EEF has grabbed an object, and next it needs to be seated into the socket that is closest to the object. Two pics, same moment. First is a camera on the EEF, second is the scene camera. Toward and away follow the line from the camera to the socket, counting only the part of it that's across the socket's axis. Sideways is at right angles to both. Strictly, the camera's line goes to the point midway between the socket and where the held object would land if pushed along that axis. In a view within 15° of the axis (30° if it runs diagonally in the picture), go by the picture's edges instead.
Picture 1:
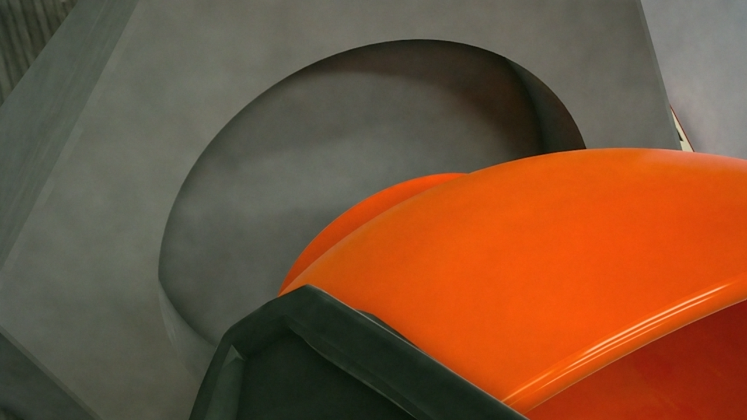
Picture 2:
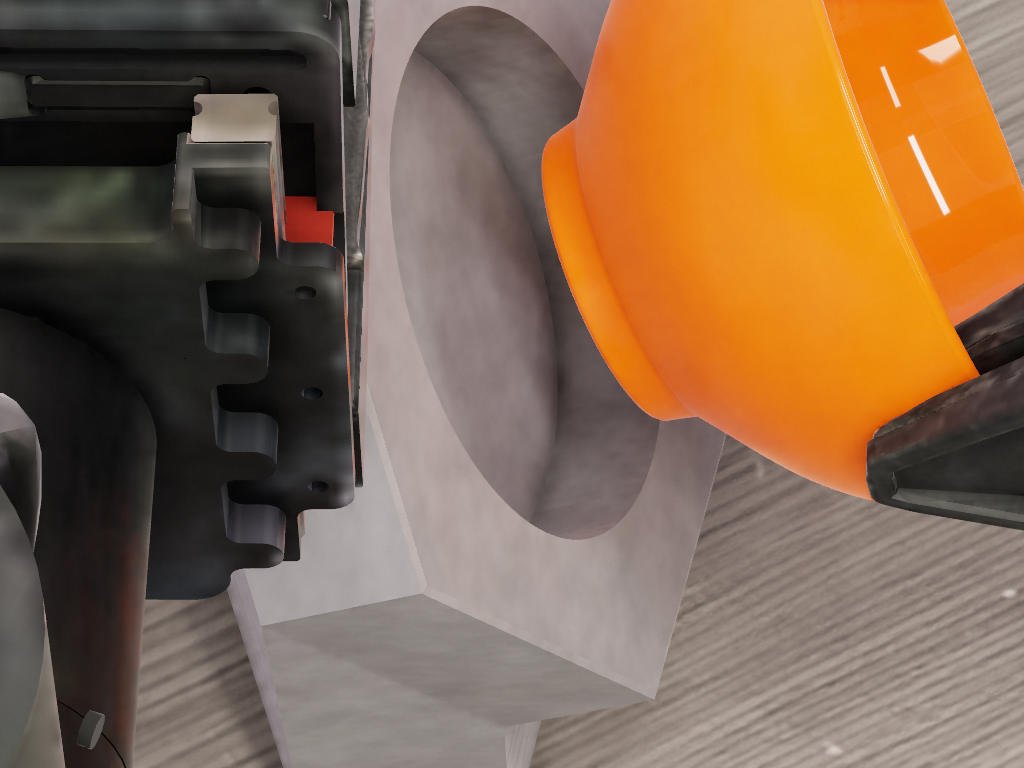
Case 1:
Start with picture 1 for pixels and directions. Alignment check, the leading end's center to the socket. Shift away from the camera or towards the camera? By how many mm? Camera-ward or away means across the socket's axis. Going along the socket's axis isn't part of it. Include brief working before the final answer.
Picture 1: leading end at (404, 284), socket at (392, 261)
Picture 2: leading end at (608, 278), socket at (533, 271)
Let g be the gap along the axis, d the offset away from picture 1's camera, and s the offset to the right in picture 1
s ≈ -0.3 mm
In picture 1 it looks 4.4 mm out along the axis: 0.62 g + 0.79 d = 4.4
In picture 2 it looks 11.1 mm out along the axis: 0.89 g + 0.36 d - 0.27 s = 11.1
Solving: g = 14.8 mm, d = -6.1 mm
Answer: away, 6.1 mm
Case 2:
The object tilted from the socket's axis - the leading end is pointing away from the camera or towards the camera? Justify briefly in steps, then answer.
Leading end at (404, 284)
20 mm back along its center line: (461, 372)
If it were straight, that would be at (450, 356)
The difference has a component of 21.3 px away from the camera
At about 4.61 px/mm, that's 21.3 / 4.61 = 4.6 mm
Its back end leans asin(4.6 / 20) = 13° that way, so its leading end points towards the camera
Answer: towards
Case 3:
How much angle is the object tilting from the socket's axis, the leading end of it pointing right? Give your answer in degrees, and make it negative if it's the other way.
0
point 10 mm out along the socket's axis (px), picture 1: (410, 290)
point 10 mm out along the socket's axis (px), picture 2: (588, 257)
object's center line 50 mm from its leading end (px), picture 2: (903, 159)
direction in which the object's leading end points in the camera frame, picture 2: [-0.89, 0.35, 0.29]
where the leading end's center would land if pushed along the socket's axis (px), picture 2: (526, 298)
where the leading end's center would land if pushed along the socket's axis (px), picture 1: (376, 240)
